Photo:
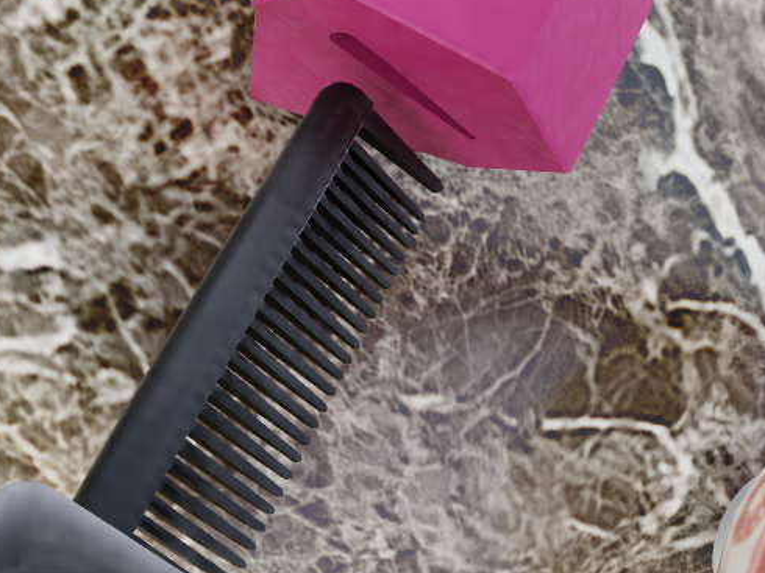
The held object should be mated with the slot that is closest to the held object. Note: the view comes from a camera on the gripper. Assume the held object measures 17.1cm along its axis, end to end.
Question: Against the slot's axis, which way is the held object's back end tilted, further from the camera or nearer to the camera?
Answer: Nearer
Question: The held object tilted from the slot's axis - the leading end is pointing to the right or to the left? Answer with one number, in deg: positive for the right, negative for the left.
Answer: -1
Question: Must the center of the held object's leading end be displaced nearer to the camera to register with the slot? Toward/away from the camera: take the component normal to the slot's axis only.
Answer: Yes
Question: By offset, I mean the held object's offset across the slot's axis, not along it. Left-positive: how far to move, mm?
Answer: 1 mm
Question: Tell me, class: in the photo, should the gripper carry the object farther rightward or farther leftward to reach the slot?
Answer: It should carry it farther leftward.
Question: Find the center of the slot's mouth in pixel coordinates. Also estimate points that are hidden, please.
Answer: (406, 88)
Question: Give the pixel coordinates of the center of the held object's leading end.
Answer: (390, 132)
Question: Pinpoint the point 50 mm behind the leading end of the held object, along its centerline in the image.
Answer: (243, 409)
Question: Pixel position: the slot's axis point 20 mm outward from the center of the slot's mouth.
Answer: (342, 200)
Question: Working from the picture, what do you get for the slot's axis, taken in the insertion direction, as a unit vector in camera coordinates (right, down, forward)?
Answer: [0.47, -0.85, 0.26]
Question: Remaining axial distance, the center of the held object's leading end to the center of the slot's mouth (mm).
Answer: 7 mm
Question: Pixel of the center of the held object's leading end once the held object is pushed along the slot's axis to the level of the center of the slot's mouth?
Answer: (412, 94)
